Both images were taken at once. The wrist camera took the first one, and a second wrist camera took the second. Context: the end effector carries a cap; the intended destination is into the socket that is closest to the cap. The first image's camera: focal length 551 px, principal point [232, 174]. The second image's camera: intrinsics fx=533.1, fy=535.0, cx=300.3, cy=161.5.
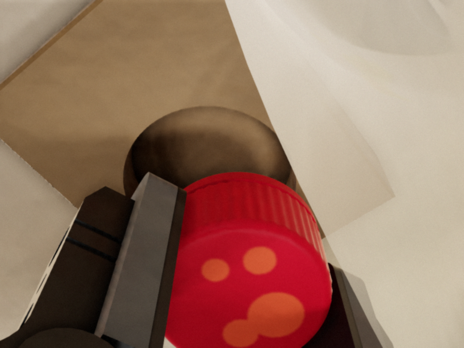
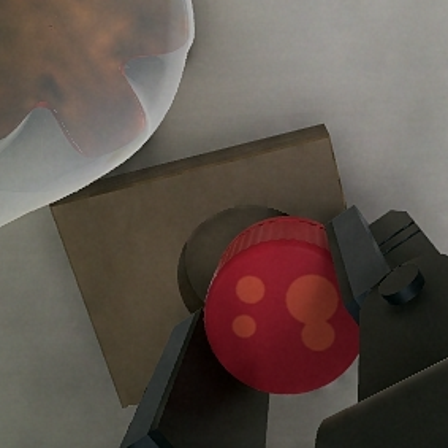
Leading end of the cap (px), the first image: [236, 245]
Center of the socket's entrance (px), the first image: [209, 185]
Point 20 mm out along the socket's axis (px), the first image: [203, 252]
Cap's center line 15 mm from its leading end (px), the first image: [239, 299]
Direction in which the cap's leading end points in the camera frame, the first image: [-0.02, -0.44, 0.90]
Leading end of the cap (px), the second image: [288, 286]
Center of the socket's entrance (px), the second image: [251, 276]
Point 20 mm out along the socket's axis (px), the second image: [245, 322]
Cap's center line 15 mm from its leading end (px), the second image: [284, 320]
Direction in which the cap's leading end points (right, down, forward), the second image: [0.03, -0.16, 0.99]
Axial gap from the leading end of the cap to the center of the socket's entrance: 9.6 mm
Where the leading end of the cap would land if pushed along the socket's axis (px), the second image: [288, 267]
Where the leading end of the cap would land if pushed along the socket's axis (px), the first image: [236, 214]
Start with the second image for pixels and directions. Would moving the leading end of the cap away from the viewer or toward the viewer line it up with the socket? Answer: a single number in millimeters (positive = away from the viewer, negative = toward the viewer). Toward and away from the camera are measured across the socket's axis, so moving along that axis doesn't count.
2.7
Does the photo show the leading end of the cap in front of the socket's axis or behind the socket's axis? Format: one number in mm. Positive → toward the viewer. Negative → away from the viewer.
2.7
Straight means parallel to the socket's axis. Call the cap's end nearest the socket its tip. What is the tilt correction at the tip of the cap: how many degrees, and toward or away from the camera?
3° toward the camera
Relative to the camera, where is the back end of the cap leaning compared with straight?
Toward the camera
